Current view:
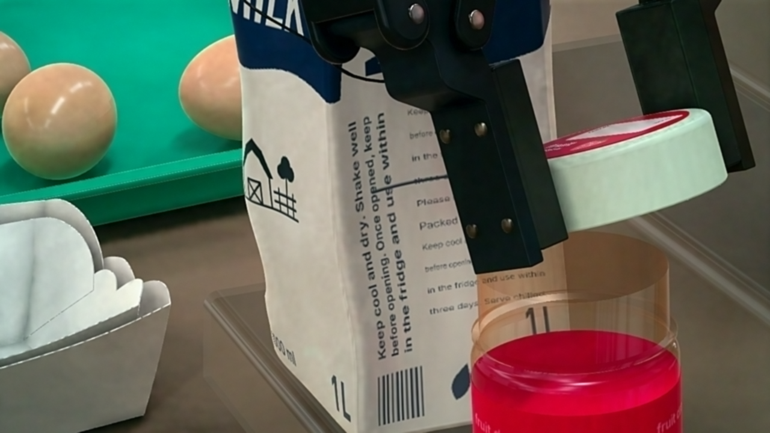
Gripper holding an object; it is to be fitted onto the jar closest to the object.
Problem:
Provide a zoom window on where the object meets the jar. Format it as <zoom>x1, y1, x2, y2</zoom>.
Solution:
<zoom>340, 3, 770, 433</zoom>
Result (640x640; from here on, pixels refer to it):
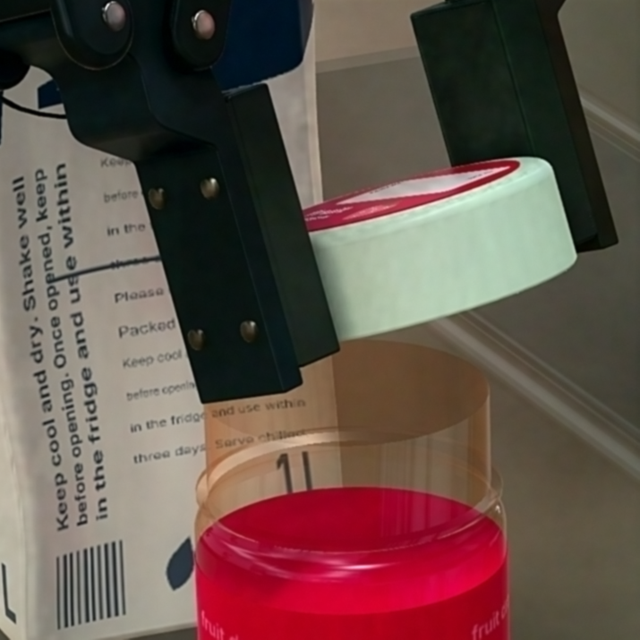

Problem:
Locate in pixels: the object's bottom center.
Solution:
[416, 301]

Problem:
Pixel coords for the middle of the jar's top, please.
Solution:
[345, 389]

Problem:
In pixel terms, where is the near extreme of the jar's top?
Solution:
[346, 446]

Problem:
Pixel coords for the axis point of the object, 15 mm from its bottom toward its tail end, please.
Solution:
[393, 215]

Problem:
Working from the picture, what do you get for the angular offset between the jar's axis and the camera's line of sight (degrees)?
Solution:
68 degrees

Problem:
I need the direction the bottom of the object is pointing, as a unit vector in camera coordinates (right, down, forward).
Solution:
[0.26, 0.96, 0.12]

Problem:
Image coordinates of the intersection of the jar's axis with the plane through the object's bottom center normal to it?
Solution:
[343, 328]

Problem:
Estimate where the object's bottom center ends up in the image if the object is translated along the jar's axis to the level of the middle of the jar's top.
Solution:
[418, 361]

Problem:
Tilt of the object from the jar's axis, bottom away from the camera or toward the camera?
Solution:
Toward

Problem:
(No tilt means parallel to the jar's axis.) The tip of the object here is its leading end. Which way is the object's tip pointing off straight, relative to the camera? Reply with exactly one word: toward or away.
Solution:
toward

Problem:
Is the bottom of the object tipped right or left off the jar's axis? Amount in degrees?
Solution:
Right, 13 degrees

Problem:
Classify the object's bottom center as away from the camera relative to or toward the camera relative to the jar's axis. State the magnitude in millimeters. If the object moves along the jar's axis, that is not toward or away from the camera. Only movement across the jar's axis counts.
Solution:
Away, 11.2 mm

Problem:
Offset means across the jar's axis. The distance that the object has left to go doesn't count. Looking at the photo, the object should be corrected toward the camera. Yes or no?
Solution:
Yes
